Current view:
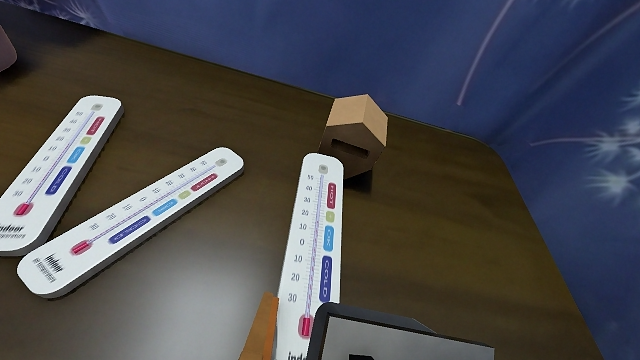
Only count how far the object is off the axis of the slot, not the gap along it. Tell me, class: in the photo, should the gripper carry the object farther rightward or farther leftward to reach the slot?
It should carry it farther rightward.
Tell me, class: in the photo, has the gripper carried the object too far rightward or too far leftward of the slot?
It has carried it too far leftward.
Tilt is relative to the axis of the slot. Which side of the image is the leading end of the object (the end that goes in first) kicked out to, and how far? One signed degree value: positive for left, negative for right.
7°
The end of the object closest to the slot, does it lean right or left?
It leans left.
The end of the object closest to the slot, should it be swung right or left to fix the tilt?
It should be swung right.
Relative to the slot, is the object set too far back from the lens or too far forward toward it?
Too far back from the lens, 3 mm.
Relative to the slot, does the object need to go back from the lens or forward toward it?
Forward toward the lens, 3 mm.
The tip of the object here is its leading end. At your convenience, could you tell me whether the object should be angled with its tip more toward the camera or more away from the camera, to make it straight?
Toward
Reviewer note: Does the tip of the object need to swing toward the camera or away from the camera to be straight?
The tip needs to swing 2° toward the camera.
